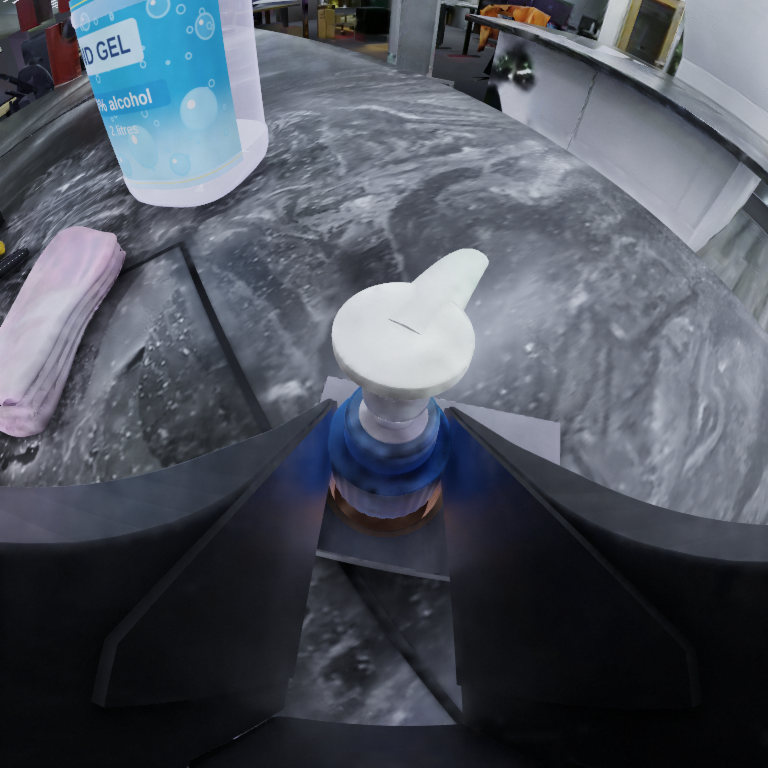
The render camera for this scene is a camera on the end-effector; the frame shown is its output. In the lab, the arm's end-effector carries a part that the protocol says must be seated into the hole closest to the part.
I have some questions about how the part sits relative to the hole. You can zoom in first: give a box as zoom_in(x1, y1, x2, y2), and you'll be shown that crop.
zoom_in(200, 260, 520, 580)
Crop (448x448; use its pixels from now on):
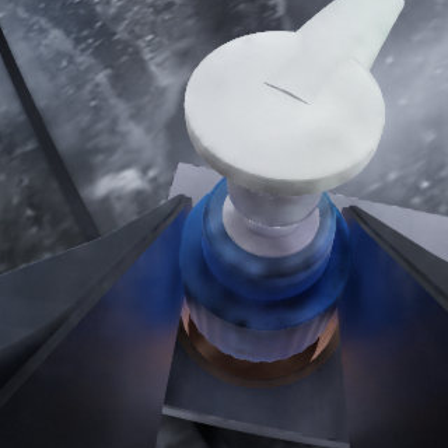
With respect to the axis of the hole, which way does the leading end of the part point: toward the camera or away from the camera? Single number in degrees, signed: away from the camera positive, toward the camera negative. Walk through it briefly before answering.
If it were straight, the part would be seen about 17° from end-on
It's seen about 23° from end-on
Its tail end leans 23 - 17 = 6° away from the camera, so its leading end points toward the camera
So: -6
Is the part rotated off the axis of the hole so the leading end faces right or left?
right
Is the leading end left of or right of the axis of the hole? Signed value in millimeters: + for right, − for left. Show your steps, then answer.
Leading end at [261, 291], hole at [260, 299]
Gap along the axis ≈ 4.7 mm
Pushed straight in, it lands at [260, 298]
Its miss has a component of 1.0 px left
Scale that way ≈ 4.75 px/mm
Offset = 1.0 / 4.75 = 0.2 mm
So: -0.2
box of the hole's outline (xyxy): [180, 226, 339, 378]
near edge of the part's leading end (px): [244, 362]
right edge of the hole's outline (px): [339, 316]
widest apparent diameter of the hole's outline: 160 px
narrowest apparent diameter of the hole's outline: 151 px
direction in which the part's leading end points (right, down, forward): [-0.04, 0.57, 0.82]
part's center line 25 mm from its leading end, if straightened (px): [271, 247]
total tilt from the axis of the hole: 6°
